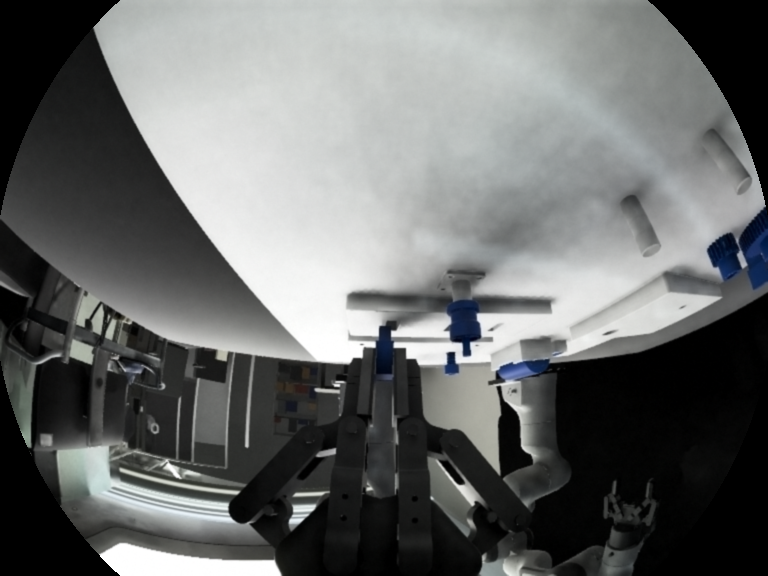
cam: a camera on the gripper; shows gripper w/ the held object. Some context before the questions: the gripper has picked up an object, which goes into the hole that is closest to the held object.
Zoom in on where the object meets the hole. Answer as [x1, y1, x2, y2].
[340, 290, 440, 390]
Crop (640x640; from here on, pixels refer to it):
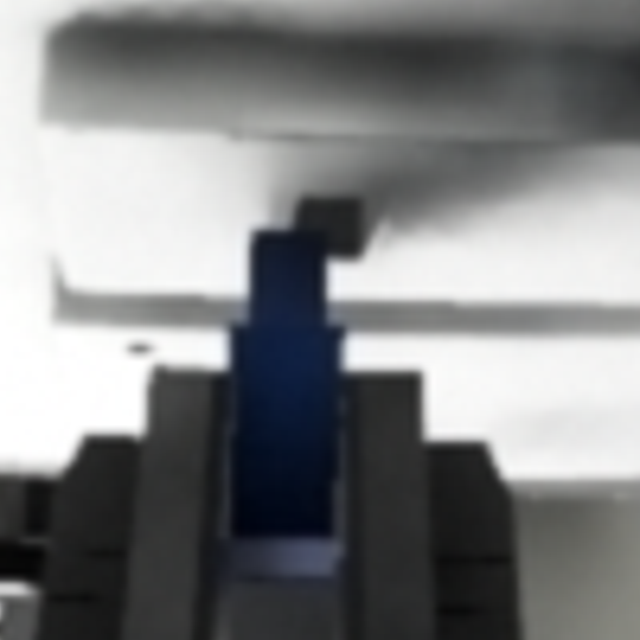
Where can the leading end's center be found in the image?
(290, 280)
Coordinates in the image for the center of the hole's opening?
(334, 231)
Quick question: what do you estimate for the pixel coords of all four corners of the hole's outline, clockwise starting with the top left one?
(300, 196), (392, 199), (363, 261), (282, 259)
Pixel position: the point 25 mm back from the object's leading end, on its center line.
(282, 547)
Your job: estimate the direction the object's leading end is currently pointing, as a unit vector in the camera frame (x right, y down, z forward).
[0.03, -0.78, 0.62]
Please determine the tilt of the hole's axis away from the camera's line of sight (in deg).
74 deg
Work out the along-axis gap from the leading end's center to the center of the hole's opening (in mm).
3.9 mm
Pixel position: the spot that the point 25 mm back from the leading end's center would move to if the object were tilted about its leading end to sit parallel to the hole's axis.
(287, 562)
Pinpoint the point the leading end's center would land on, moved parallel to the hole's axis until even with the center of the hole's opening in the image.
(290, 238)
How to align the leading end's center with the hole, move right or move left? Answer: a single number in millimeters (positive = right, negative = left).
3.9
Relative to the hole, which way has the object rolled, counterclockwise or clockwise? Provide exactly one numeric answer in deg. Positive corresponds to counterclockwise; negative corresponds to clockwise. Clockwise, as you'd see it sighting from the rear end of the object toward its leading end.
5
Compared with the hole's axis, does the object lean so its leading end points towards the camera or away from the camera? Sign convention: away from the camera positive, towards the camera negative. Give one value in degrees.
14
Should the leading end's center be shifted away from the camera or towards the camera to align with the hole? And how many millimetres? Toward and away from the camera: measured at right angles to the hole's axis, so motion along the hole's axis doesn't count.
towards, 2.4 mm
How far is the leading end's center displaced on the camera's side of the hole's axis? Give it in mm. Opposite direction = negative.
-2.4
